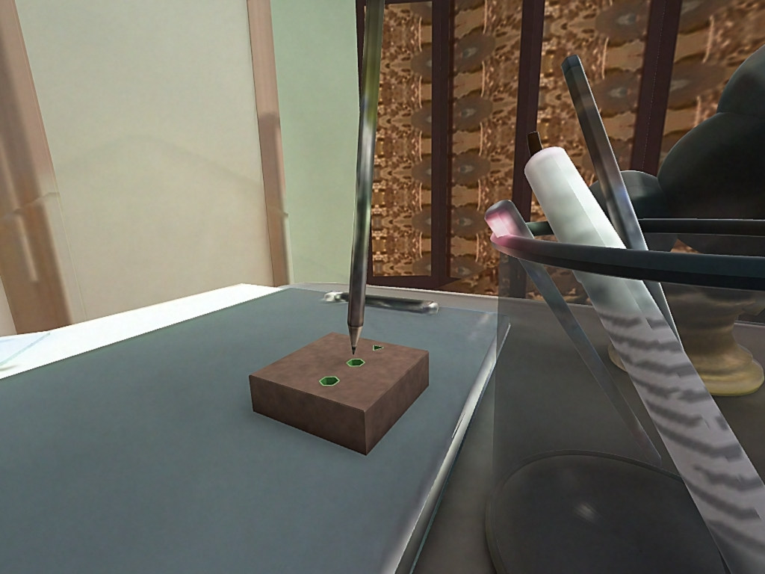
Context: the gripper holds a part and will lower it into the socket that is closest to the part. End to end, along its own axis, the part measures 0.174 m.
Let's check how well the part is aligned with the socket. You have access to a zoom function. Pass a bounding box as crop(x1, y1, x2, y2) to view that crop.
crop(310, 290, 410, 390)
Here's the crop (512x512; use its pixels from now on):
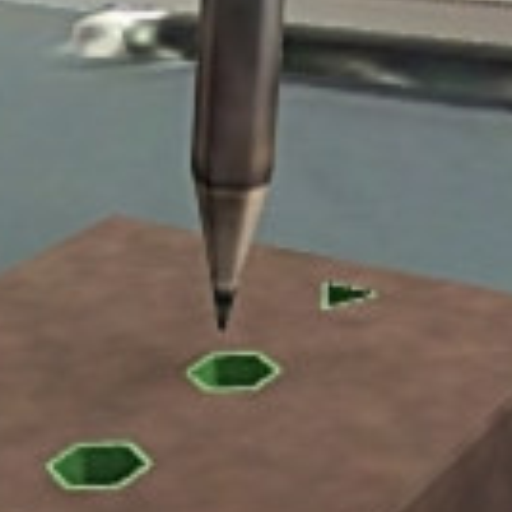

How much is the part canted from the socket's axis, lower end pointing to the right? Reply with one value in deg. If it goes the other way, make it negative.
-6

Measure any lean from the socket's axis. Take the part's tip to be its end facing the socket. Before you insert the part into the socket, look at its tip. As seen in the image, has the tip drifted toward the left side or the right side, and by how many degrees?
The left side, 6 degrees

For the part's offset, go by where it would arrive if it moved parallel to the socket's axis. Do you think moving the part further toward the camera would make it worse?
Yes

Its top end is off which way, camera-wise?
Away from the camera.

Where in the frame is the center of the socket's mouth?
(232,371)

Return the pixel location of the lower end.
(221,329)

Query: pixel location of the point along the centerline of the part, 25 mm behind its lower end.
(238,56)

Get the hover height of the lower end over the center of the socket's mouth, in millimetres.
5 mm

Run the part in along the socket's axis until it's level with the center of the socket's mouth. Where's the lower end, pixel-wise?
(224,383)
